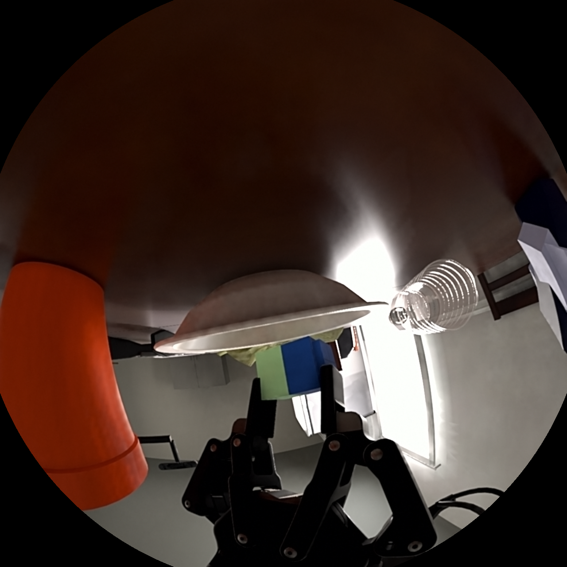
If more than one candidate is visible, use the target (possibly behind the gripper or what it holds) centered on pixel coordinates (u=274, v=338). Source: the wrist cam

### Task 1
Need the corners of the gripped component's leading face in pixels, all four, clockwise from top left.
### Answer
(254, 353), (308, 335), (325, 345), (278, 360)
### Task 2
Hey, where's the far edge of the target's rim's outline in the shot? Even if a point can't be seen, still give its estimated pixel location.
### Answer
(277, 342)
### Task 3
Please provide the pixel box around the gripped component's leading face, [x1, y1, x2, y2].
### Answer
[254, 335, 325, 360]
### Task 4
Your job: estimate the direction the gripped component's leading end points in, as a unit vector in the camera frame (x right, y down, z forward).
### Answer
[-0.16, -0.81, 0.57]
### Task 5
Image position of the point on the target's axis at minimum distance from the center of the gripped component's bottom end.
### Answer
(276, 352)
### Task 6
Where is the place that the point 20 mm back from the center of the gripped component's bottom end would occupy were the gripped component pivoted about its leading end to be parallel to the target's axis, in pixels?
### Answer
(297, 377)
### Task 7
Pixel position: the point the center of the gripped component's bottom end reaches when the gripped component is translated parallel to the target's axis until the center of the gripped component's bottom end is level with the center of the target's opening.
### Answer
(288, 336)
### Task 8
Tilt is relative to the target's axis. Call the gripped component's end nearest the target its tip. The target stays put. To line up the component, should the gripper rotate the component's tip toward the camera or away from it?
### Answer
Rotate the tip 17° toward the camera.
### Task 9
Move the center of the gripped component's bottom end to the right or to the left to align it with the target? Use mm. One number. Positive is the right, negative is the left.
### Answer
-9.6
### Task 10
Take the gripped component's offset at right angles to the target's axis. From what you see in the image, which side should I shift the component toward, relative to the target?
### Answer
The left
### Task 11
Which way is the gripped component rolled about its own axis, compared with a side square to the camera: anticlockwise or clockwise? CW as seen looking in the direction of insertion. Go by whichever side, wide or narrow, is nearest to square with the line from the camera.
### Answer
anticlockwise
